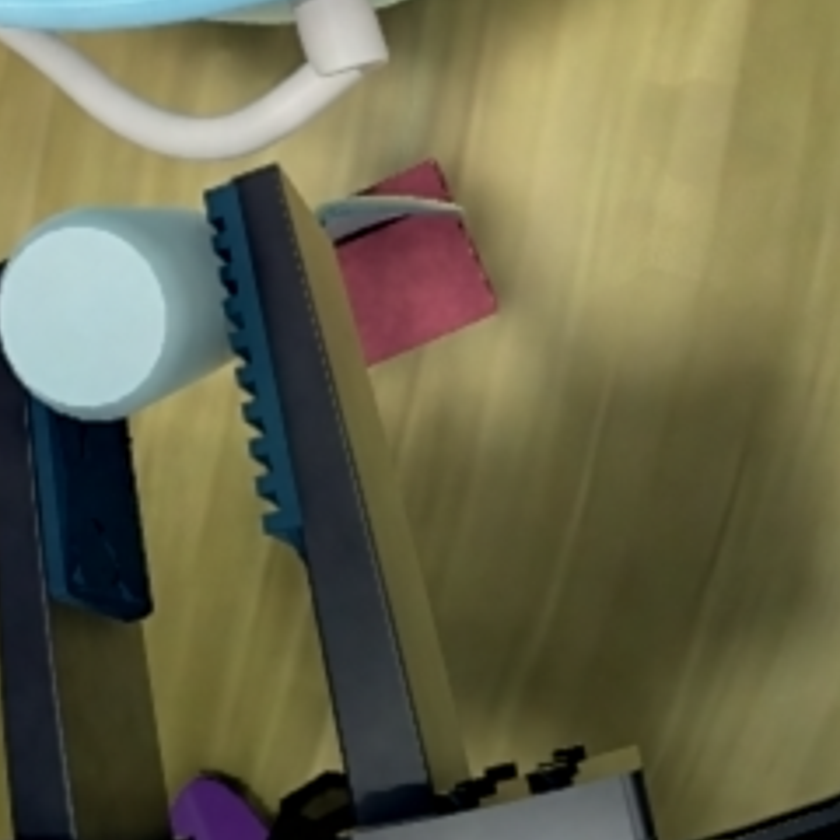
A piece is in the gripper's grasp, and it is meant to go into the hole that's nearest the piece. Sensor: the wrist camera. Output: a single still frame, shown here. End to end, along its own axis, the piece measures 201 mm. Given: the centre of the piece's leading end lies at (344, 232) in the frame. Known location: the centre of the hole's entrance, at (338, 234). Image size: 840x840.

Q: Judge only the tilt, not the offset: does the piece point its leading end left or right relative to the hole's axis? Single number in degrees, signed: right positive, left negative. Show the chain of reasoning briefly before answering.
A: Leading end at (344, 232)
50 mm back along its center line: (314, 235)
If it were straight, that would be at (313, 243)
The difference has a component of 0.2 px right
At about 4.1 px/mm, that's 0.2 / 4.1 = 0.0 mm
Its tail end leans asin(0.0 / 50) = 0° that way
Answer: 0

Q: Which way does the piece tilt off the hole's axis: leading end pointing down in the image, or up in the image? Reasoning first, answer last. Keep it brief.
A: Leading end at (344, 232)
50 mm back along its center line: (314, 235)
If it were straight, that would be at (313, 243)
The difference has a component of 7.7 px up in the image
At about 4.16 px/mm, that's 7.7 / 4.16 = 1.9 mm
Its tail end leans asin(1.9 / 50) = 2° that way, so its leading end points down in the image
Answer: Down

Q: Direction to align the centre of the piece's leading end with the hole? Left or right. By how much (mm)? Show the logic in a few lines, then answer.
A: Leading end at (344, 232), hole at (338, 234)
Gap along the axis ≈ 0.2 mm
Pushed straight in, it lands at (344, 232)
Its miss has a component of 5.5 px right
Scale that way ≈ 3.43 px/mm
Offset = 5.5 / 3.43 = 1.6 mm
Answer: 1.6 mm left

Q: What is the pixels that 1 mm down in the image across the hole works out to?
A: 3.5

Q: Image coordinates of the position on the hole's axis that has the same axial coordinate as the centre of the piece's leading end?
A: (338, 234)
